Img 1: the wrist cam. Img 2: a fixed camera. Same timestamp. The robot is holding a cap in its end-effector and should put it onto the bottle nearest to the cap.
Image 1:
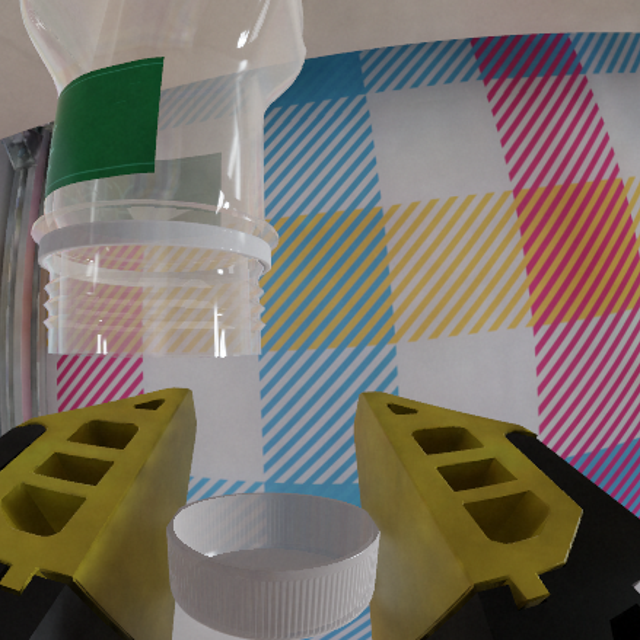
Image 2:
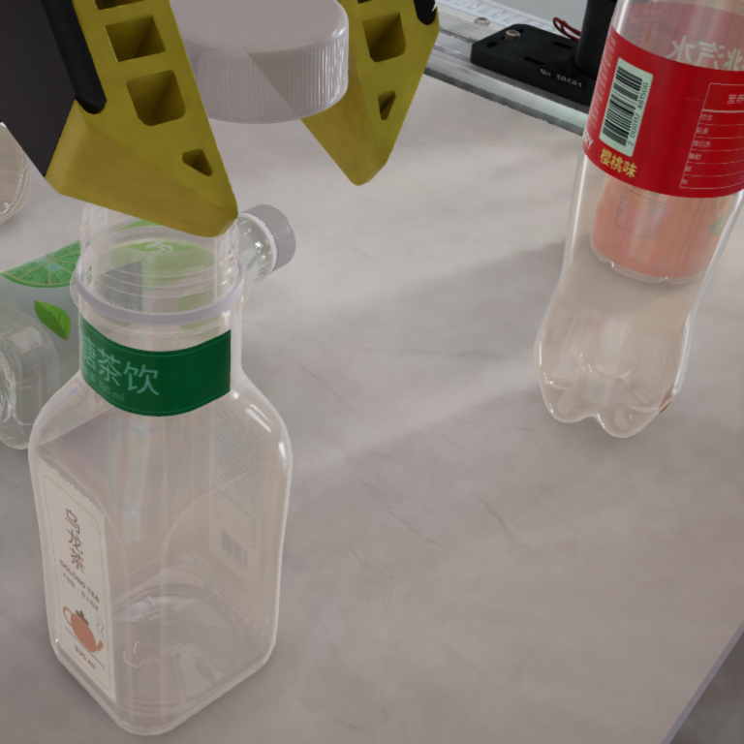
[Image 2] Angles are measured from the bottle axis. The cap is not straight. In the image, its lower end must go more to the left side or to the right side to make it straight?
left
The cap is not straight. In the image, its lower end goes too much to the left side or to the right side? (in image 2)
right
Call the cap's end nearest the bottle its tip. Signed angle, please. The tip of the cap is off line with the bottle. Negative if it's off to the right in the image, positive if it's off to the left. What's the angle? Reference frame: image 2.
-3°
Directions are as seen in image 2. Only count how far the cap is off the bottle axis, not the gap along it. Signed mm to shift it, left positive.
21 mm
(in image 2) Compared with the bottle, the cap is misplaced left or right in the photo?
Right
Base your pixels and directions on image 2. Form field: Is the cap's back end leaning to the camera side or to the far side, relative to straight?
The back end leans 2° to the camera side.
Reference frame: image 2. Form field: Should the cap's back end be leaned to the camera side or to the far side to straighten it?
The back end should be leaned 2° to the far side.
